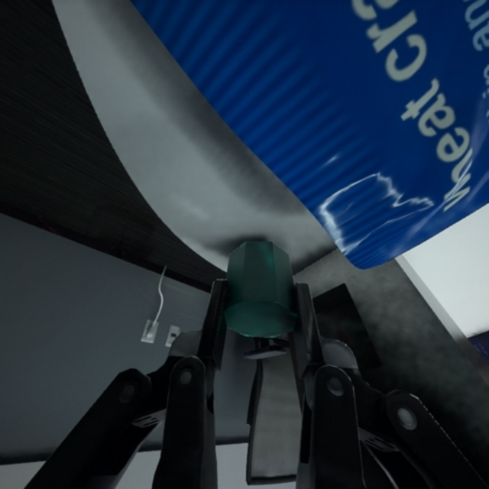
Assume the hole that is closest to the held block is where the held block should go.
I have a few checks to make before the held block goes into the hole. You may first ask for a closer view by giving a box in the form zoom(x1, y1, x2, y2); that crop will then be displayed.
zoom(210, 210, 440, 440)
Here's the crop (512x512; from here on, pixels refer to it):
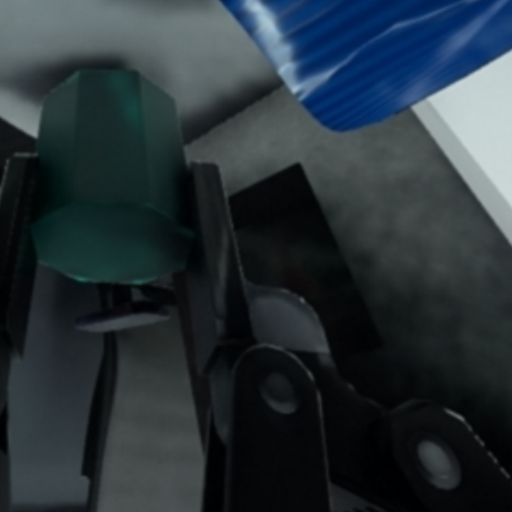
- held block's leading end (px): (156, 203)
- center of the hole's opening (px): (262, 266)
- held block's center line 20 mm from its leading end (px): (104, 172)
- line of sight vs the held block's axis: 47 degrees
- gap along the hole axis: 24 mm
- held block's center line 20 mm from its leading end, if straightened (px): (101, 182)
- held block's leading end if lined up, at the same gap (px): (201, 246)
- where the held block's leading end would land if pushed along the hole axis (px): (212, 224)

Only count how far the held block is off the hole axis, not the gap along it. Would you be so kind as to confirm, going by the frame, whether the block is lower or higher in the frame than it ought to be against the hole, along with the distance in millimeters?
Higher, 6 mm

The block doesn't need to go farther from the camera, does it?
No, it doesn't.

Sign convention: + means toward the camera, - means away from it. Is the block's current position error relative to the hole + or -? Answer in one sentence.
The error is -.

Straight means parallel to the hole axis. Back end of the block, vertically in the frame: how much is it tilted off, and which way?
7°, up

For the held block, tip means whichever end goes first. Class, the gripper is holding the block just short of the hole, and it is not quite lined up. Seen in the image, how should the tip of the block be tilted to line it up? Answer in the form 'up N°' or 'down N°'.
up 7°
